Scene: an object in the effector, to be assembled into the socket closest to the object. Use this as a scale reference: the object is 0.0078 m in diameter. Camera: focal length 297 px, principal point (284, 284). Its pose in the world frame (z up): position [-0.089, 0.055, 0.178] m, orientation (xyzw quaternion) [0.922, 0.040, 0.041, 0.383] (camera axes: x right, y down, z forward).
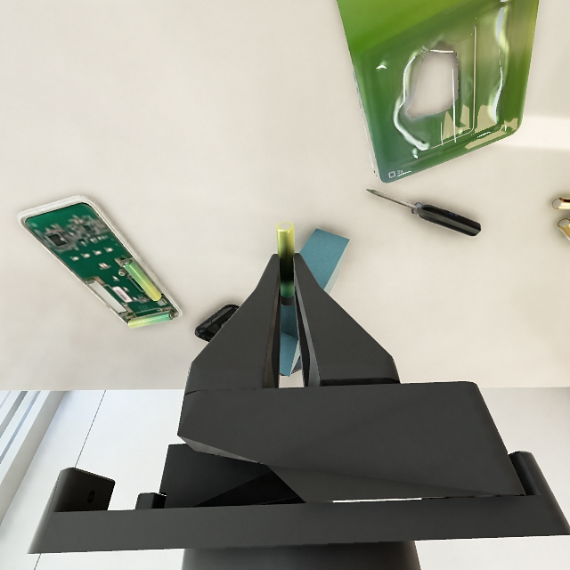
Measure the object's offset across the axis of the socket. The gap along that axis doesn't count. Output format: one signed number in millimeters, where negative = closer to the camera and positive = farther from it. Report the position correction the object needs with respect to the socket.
2.2
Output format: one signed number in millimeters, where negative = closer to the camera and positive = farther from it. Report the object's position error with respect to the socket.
-2.2
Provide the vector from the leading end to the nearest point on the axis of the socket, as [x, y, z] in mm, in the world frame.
[0.2, 0.0, -2.2]
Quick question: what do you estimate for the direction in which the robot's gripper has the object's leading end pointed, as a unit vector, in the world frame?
[0.14, -0.99, 0.02]
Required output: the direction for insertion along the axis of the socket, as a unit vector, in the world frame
[0.00, -1.00, 0.00]
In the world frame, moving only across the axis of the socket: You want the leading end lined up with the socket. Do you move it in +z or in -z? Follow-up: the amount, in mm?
-z, 2.2 mm
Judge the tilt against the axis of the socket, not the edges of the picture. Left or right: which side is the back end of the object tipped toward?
Left
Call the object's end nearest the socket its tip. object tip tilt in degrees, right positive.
7.9
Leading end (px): (287, 293)
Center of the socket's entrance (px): (286, 299)
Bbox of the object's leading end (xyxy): [280, 288, 295, 299]
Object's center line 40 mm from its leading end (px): (285, 228)
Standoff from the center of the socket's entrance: 6.6 mm
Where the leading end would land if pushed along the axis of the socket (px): (286, 302)
